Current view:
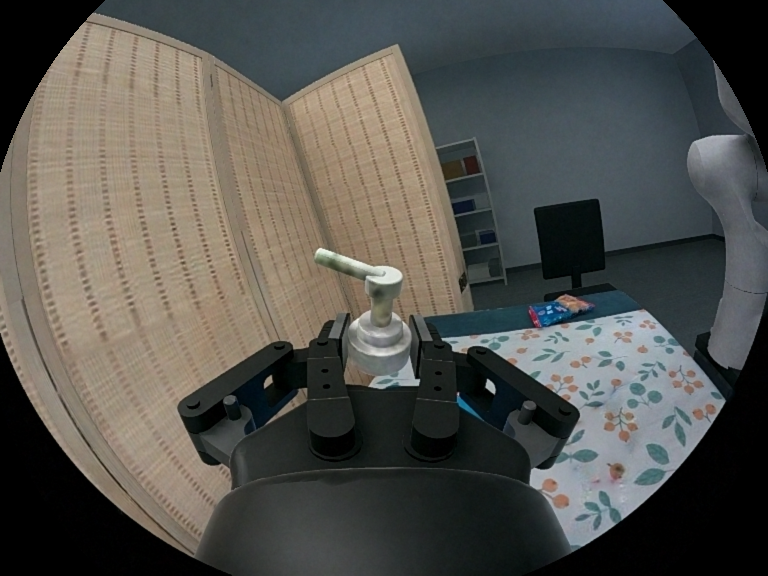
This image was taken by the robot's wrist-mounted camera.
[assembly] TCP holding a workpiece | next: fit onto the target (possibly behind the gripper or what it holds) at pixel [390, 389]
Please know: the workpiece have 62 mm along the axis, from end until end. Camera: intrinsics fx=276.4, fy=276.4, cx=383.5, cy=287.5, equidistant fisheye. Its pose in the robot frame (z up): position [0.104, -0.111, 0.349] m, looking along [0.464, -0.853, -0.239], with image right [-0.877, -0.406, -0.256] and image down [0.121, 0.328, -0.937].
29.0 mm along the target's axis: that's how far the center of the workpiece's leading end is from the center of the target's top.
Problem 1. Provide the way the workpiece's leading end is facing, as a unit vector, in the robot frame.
[0.41, -0.14, -0.90]

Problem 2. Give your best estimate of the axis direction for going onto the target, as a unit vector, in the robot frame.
[0.00, 0.00, -1.00]
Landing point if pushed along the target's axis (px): (390, 392)
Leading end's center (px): (378, 353)

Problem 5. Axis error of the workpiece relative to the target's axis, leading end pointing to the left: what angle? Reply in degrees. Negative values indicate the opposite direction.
+15.1

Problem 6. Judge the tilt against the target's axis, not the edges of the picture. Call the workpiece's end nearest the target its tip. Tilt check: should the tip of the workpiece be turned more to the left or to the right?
right

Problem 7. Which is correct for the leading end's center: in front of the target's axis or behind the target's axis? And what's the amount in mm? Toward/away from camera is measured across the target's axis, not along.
2.5 mm in front

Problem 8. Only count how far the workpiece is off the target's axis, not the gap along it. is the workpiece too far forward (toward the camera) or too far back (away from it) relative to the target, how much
too far forward, 2.5 mm
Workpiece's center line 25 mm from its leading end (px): (380, 320)

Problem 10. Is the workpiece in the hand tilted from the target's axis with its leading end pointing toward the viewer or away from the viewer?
Away

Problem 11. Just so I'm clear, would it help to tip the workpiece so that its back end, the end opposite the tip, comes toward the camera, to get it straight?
No
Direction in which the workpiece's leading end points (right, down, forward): [-0.07, 0.85, 0.52]

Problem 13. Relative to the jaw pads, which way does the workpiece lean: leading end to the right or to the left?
Left

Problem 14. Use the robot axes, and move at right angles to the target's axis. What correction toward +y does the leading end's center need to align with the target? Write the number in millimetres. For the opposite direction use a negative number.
-2.3
